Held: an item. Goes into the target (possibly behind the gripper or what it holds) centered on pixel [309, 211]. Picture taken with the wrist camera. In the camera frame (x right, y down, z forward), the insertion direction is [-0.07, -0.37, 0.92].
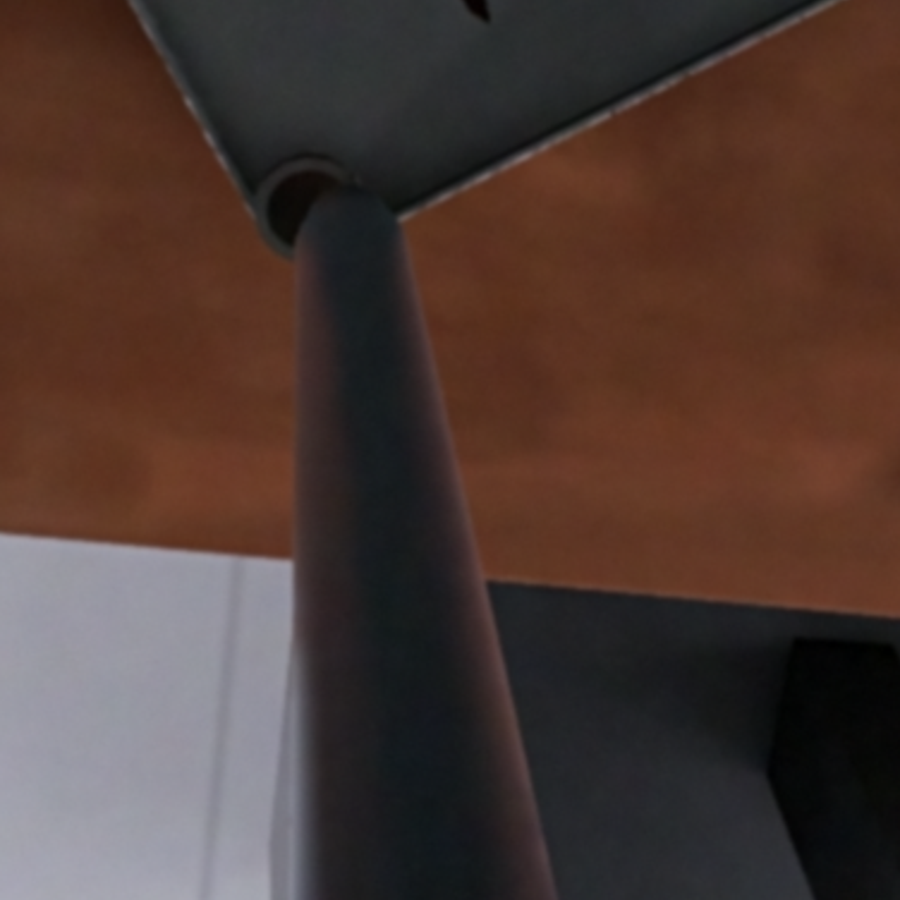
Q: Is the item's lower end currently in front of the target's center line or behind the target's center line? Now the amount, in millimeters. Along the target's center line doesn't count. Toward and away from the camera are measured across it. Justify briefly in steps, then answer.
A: Leading end at [348, 226], target at [309, 211]
Gap along the axis ≈ 1.8 mm
Pushed straight in, it lands at [348, 222]
Its miss has a component of 15.4 px away from the viewer
Scale that way ≈ 6.35 px/mm
Offset = 15.4 / 6.35 = 2.4 mm
=> 2.4 mm behind

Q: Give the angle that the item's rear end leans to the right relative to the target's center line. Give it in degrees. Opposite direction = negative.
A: -1

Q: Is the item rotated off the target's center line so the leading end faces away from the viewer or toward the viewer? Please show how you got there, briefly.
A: Leading end at [348, 226]
50 mm back along its center line: [357, 304]
If it were straight, that would be at [366, 355]
The difference has a component of 50.7 px toward the viewer
At about 7.26 px/mm, that's 50.7 / 7.26 = 7.0 mm
Its rear end leans asin(7.0 / 50) = 8° that way, so its leading end points away from the viewer
=> Away
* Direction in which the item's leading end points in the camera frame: [-0.05, -0.24, 0.97]
